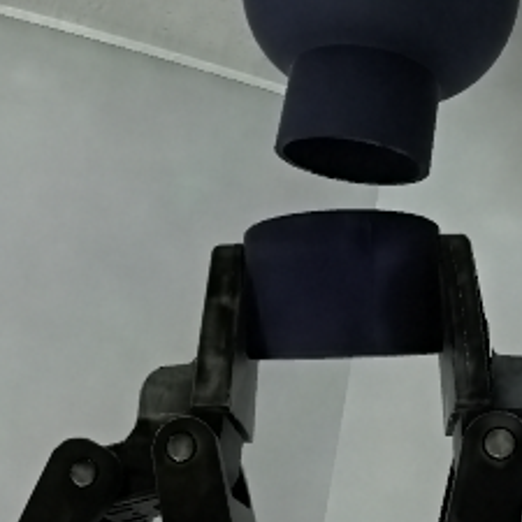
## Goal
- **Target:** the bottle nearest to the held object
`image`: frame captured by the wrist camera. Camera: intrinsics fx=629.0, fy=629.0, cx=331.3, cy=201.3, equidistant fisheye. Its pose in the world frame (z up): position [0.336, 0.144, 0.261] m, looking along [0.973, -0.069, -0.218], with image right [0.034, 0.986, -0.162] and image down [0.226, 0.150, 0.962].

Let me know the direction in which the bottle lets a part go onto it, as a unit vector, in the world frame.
[0.00, 0.00, -1.00]

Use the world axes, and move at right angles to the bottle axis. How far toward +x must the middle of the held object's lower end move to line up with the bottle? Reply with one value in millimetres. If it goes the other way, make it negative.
5.4

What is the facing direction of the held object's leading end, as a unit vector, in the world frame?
[0.03, -0.19, -0.98]

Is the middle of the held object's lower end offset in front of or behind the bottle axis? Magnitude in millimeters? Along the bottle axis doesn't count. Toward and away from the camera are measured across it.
5.4 mm in front

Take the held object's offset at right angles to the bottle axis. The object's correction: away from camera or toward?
Away from the camera.

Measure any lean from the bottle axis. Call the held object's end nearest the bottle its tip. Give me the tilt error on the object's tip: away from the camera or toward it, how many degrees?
Away from the camera, 2.2°

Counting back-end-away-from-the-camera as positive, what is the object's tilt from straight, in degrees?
-2.2 degrees

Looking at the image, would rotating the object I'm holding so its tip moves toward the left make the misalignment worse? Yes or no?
Yes

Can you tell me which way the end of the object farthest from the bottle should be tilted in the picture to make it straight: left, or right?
Left

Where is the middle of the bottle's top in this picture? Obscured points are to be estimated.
[351, 162]

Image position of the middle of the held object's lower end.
[341, 231]

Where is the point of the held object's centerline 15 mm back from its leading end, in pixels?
[343, 300]

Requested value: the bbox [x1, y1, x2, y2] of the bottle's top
[274, 134, 429, 185]

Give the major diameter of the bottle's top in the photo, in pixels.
157

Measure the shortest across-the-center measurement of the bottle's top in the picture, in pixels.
45

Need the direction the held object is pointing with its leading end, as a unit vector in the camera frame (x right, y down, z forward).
[-0.03, -0.97, 0.26]

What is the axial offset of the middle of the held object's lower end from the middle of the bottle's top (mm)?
17.4

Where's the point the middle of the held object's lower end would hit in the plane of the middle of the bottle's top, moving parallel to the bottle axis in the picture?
[353, 155]

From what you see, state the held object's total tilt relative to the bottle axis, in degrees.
11.2
